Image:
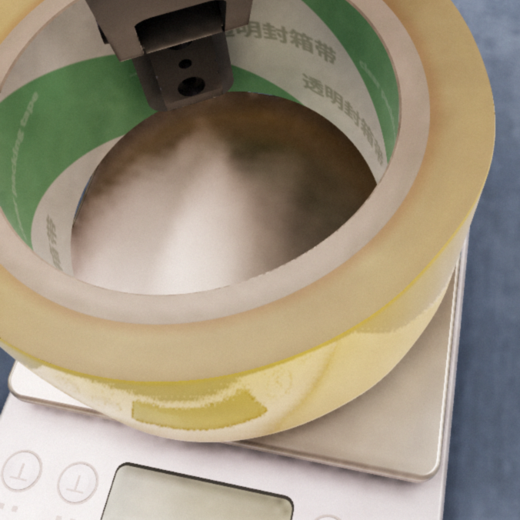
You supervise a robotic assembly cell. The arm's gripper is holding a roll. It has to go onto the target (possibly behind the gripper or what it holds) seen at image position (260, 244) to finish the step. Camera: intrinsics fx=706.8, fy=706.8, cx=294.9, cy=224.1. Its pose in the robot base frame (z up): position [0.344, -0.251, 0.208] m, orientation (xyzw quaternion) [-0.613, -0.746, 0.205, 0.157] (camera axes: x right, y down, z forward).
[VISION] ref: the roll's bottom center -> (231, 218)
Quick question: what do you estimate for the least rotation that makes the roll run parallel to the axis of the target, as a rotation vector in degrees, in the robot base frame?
[-2, -2, 0]
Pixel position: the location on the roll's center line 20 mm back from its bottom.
(219, 176)
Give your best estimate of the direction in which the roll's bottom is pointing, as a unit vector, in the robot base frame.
[-0.04, 0.03, -1.00]
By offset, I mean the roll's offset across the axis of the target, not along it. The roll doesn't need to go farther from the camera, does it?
No, it doesn't.
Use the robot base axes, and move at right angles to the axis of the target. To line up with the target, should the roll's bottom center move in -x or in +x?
+x
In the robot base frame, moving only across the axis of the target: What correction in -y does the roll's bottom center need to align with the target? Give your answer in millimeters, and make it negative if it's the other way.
-7.3
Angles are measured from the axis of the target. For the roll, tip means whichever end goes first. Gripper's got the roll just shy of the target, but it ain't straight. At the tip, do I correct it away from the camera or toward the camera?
Toward
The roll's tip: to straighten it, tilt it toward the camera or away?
Toward, by 2°.
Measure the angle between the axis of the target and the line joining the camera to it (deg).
29
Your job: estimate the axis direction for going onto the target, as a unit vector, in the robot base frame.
[0.00, 0.00, -1.00]
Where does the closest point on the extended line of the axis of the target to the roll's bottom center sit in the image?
(258, 228)
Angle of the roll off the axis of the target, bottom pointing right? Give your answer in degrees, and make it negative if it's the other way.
2
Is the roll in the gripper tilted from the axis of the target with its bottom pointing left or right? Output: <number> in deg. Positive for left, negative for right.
-2
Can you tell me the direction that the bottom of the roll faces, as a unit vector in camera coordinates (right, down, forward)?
[0.05, 0.47, 0.88]
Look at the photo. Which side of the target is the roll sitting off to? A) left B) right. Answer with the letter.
A
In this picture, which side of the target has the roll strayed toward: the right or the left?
It has strayed toward the left.
